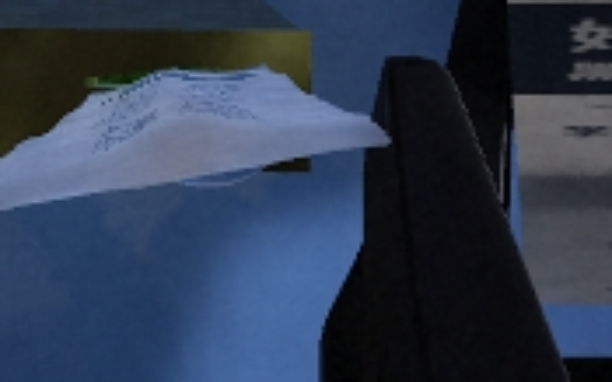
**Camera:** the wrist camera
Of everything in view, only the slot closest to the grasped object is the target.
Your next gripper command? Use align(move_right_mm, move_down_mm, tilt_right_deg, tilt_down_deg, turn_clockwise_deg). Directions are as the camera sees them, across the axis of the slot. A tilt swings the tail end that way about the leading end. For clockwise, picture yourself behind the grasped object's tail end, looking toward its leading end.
align(0.6, 0.4, 1, 0, 0)

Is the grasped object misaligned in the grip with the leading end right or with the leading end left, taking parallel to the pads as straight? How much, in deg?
0°

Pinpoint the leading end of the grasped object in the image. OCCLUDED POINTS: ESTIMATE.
(179, 80)

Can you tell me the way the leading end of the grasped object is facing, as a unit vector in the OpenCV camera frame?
[0.06, -0.04, 1.00]

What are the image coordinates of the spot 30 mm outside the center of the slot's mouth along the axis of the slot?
(184, 83)

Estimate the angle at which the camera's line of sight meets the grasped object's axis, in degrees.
2

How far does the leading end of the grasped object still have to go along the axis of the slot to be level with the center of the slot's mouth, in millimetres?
Unclear when looking along the axis: roughly 5 to 36 mm. A side view would settle it.

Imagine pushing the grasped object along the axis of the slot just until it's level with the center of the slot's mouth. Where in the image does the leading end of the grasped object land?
(177, 75)
